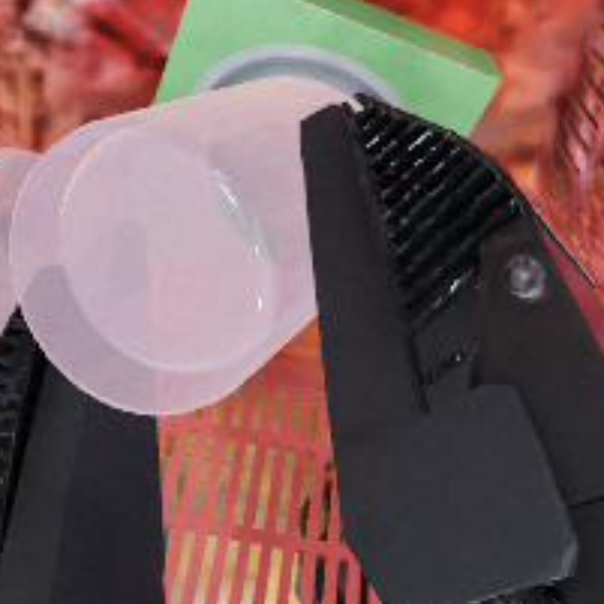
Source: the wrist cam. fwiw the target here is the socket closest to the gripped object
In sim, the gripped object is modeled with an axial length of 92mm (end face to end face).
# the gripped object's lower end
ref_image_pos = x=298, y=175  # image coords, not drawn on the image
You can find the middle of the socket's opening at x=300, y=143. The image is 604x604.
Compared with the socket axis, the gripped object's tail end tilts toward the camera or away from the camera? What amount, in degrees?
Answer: 24° toward
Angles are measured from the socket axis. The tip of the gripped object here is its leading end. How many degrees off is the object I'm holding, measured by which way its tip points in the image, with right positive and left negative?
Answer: 17°
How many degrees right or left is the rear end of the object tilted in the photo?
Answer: 17° left.
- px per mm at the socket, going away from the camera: 2.6
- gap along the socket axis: 16.8 mm
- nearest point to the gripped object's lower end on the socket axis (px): x=295, y=174
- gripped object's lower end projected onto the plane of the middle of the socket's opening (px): x=303, y=144
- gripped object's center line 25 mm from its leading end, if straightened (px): x=288, y=232
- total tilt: 29°
